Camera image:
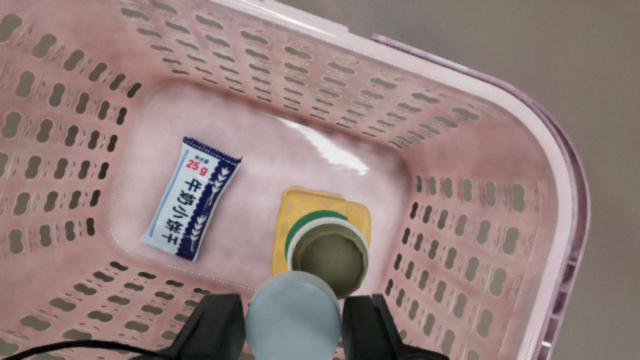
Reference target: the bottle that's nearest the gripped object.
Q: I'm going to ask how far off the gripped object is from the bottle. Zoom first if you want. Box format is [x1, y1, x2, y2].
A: [200, 130, 430, 360]
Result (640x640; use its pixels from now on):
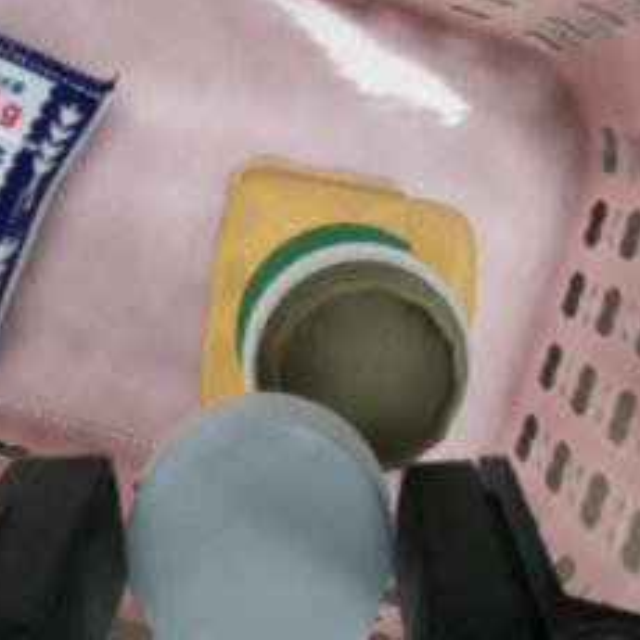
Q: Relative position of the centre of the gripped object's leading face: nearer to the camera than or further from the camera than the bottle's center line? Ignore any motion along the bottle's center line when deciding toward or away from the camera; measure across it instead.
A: Further
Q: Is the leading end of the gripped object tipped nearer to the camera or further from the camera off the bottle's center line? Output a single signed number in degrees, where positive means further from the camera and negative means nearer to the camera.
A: 3
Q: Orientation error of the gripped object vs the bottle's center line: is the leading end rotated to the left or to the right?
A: Right
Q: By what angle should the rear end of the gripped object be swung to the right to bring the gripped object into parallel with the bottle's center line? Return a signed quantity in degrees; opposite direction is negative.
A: 3
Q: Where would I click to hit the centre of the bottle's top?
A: (368, 378)
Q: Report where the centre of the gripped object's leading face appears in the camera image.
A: (263, 520)
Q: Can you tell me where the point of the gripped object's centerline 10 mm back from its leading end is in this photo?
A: (259, 543)
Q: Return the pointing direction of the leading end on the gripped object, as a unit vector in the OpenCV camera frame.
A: [-0.02, 0.01, 1.00]
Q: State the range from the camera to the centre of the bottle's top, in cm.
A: 19.0 cm
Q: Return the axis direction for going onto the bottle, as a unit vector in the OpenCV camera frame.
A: [-0.08, -0.02, 1.00]
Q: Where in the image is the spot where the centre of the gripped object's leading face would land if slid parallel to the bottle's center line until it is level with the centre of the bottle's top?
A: (261, 480)
